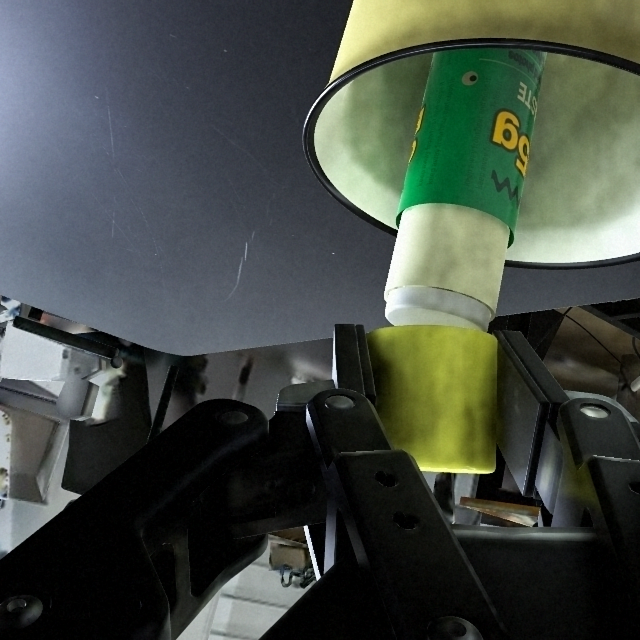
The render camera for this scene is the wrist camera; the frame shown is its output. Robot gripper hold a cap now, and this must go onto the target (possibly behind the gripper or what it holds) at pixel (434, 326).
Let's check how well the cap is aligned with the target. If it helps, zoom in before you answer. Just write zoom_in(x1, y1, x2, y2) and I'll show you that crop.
zoom_in(240, 240, 530, 530)
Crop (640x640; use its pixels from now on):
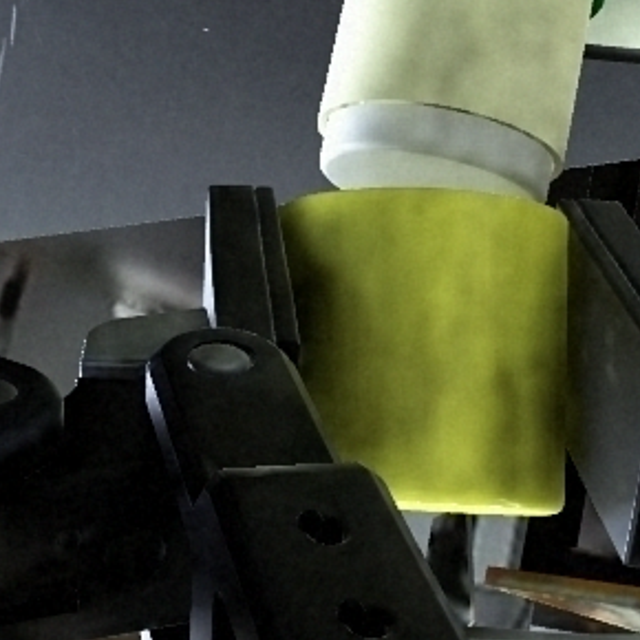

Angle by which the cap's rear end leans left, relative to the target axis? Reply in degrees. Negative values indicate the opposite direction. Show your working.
Leading end at (420, 218)
20 mm back along its center line: (415, 409)
If it were straight, that would be at (382, 403)
The difference has a component of 34.0 px right
At about 9.92 px/mm, that's 34.0 / 9.92 = 3.4 mm
Its rear end leans asin(3.4 / 20) = 10° that way, so its leading end points left
Final answer: -10

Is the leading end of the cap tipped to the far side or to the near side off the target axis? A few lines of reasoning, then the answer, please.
If it were straight, the cap would be seen about 74° from end-on
It's seen about 78° from end-on
Its rear end leans 78 - 74 = 4° to the far side, so its leading end points to the near side
Final answer: Near side

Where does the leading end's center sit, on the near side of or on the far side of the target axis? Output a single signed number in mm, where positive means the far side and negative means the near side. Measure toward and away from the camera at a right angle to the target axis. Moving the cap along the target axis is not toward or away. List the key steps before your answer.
Leading end at (420, 218), target at (429, 190)
Gap along the axis ≈ 4.8 mm
Pushed straight on, it lands at (429, 176)
Its miss has a component of 13.5 px to the near side
Scale that way ≈ 2.79 px/mm
Offset = 13.5 / 2.79 = 4.8 mm
Final answer: -4.8

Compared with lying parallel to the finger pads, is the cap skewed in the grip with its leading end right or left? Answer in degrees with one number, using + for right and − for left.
2
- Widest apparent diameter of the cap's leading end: 290 px
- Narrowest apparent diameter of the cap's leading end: 59 px
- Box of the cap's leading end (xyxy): [277, 186, 566, 245]
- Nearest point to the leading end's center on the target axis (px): (420, 231)
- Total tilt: 11 degrees
